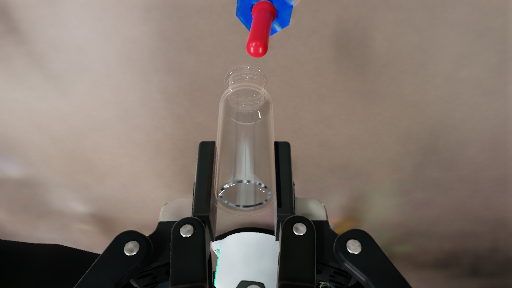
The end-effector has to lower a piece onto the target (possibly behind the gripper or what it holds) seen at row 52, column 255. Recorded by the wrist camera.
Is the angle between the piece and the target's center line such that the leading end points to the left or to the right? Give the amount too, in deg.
Left, 8 degrees
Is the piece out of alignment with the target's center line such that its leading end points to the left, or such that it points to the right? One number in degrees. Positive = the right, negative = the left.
-8
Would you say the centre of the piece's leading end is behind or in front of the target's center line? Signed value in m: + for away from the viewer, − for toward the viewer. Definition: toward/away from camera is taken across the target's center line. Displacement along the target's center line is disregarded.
0.0033
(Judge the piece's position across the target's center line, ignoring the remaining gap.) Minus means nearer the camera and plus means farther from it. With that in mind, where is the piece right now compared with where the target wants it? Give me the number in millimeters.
+3.3 mm
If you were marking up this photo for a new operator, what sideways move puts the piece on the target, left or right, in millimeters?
Right, 2.0 mm
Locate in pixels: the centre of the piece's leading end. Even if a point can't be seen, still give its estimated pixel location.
[246, 80]
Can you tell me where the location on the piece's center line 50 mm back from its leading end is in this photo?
[245, 155]
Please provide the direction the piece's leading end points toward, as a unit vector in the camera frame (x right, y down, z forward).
[-0.01, -0.78, 0.62]
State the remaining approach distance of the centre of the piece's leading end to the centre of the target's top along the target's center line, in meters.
0.0213 m
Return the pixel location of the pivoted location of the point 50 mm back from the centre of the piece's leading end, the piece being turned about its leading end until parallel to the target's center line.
[230, 153]
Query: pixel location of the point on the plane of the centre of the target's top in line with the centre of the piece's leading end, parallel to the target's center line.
[251, 56]
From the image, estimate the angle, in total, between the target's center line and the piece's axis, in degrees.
8 degrees
